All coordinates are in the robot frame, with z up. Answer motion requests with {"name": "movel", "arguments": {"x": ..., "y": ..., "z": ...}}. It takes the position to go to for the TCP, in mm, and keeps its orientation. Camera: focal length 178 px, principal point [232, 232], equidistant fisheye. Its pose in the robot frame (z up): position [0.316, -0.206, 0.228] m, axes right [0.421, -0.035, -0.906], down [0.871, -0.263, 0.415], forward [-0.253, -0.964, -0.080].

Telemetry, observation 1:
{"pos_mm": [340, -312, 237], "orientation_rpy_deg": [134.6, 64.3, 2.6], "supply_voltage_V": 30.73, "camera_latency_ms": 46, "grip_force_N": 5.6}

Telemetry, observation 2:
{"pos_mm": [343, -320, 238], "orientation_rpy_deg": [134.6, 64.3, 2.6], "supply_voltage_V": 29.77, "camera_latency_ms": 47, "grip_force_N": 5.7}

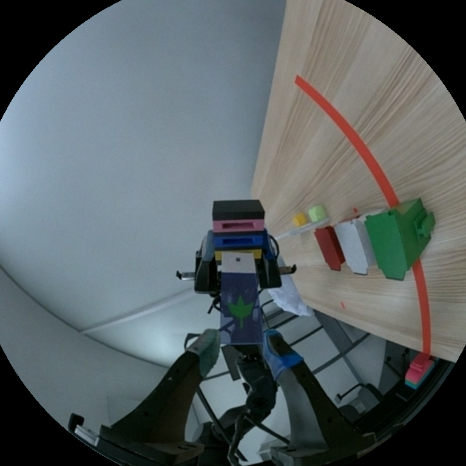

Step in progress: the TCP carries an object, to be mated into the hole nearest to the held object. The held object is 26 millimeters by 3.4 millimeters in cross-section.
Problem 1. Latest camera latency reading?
47 ms
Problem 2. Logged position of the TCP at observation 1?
[340, -312, 237]
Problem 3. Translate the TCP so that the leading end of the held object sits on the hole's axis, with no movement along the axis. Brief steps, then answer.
Now at [343, -320, 238]
Move by [-1, 2, -3]
x: 343 - 1 = 342
y: -320 + 2 = -318
z: 238 - 3 = 235
=> {"name": "movel", "arguments": {"x": 342, "y": -318, "z": 235}}
